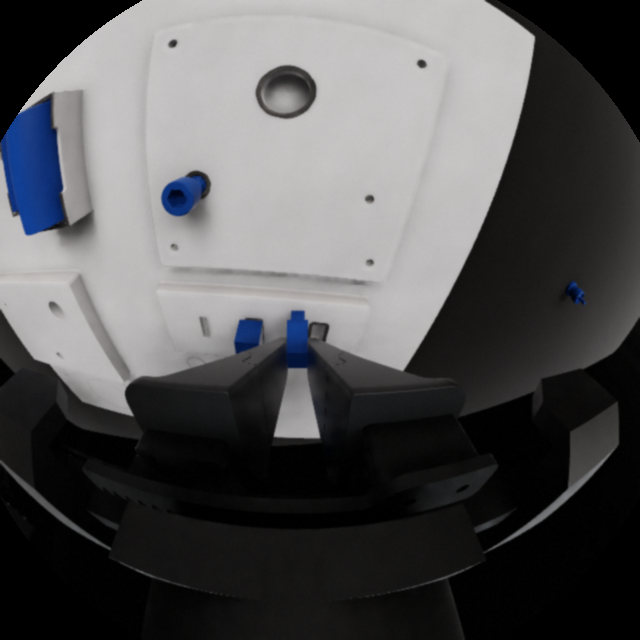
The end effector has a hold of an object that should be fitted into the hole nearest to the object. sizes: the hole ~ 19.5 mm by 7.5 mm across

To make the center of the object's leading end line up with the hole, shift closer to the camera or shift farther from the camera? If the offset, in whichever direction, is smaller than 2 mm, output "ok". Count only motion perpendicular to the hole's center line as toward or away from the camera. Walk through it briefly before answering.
Leading end at (298, 325), hole at (316, 337)
Gap along the axis ≈ 2.6 mm
Pushed straight in, it lands at (298, 321)
Its miss has a component of 16.1 px closer to the camera
Scale that way ≈ 1.28 px/mm
Offset = 16.1 / 1.28 = 12.6 mm
So: farther

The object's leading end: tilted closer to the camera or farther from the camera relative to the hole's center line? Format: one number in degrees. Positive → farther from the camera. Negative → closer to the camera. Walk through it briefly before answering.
Leading end at (298, 325)
20 mm back along its center line: (297, 351)
If it were straight, that would be at (297, 354)
The difference has a component of 3.3 px closer to the camera
At about 1.36 px/mm, that's 3.3 / 1.36 = 2.4 mm
Its back end leans asin(2.4 / 20) = 7° that way, so its leading end points farther from the camera
So: 7

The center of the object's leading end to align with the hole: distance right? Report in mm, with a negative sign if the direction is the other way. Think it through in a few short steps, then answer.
Leading end at (298, 325), hole at (316, 337)
Gap along the axis ≈ 2.6 mm
Pushed straight in, it lands at (298, 321)
Its miss has a component of 18.2 px left
Scale that way ≈ 1.81 px/mm
Offset = 18.2 / 1.81 = 10.1 mm
So: 10.1

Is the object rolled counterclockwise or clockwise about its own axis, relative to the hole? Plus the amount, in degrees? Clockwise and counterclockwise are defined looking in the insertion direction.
6 deg counterclockwise

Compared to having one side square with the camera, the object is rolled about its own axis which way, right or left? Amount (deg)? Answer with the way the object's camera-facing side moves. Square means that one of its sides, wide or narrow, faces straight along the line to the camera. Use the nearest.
2 deg left

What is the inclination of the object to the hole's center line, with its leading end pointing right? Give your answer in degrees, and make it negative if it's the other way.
0
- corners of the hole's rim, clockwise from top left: (312, 324), (326, 325), (320, 348), (308, 347)
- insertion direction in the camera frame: [-0.05, -0.68, 0.73]
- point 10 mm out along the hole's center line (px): (317, 350)
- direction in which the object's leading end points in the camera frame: [-0.05, -0.59, 0.81]
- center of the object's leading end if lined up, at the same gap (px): (317, 340)
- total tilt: 7 deg
